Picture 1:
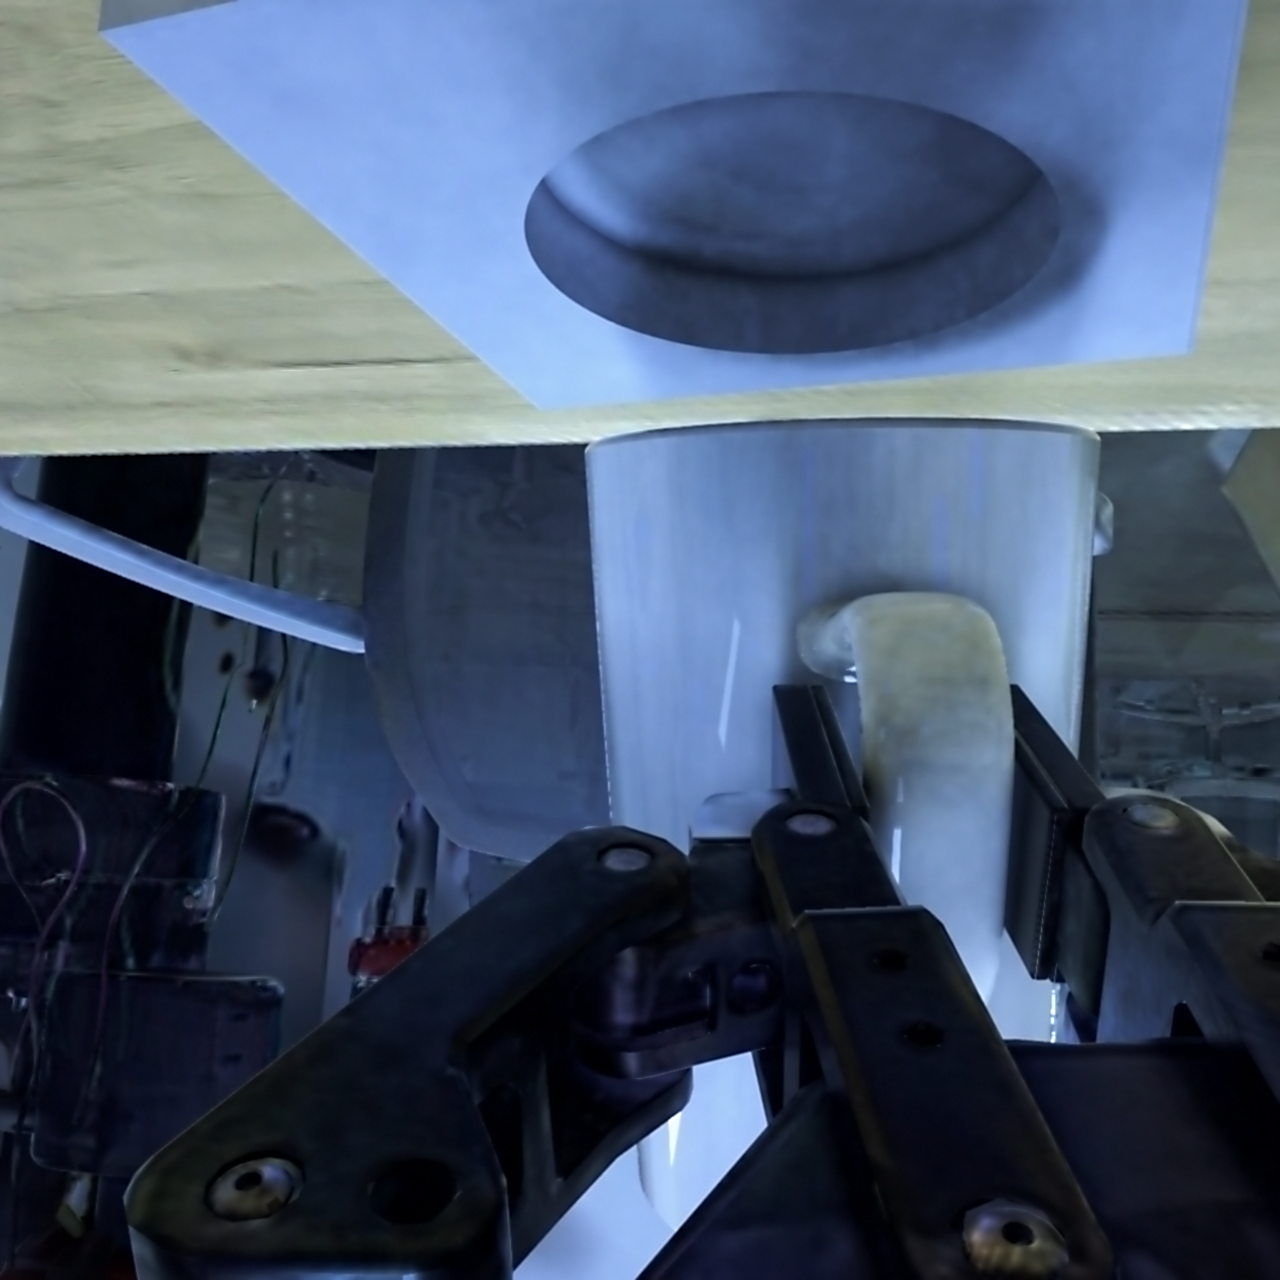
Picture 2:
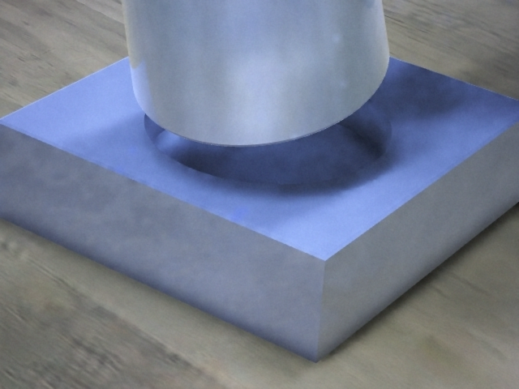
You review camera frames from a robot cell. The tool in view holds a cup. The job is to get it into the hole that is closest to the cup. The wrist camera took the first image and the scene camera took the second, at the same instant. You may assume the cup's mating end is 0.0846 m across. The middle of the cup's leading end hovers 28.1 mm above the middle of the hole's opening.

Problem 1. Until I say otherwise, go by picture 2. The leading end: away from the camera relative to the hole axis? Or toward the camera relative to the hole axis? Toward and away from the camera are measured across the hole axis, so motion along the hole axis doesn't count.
Toward
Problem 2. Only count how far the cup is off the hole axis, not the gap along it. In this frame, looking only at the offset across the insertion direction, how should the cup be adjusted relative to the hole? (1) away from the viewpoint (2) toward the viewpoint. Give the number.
1
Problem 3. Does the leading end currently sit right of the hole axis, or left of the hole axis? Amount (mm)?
Left, 3.7 mm
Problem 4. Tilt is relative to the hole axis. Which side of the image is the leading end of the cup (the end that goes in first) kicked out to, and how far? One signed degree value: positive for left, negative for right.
-9°
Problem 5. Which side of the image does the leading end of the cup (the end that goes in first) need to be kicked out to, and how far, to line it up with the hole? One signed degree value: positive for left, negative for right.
9°
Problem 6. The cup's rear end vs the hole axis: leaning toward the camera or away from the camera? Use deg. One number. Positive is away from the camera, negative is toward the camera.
-11
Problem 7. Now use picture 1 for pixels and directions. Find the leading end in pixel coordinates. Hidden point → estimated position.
(835, 442)
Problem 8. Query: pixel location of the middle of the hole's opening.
(786, 249)
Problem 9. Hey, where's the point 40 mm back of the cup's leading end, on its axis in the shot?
(835, 679)
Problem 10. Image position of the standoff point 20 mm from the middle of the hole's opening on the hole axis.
(783, 365)
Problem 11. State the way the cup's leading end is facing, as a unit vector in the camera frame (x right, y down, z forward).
[-0.01, -1.00, -0.07]
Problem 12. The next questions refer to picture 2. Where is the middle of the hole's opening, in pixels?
(268, 123)
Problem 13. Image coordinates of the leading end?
(260, 67)
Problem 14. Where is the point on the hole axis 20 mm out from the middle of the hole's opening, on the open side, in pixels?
(271, 70)
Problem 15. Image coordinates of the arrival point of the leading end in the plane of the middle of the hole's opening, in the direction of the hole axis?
(256, 143)
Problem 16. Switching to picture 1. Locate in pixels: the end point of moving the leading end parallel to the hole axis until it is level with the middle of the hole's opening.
(838, 285)
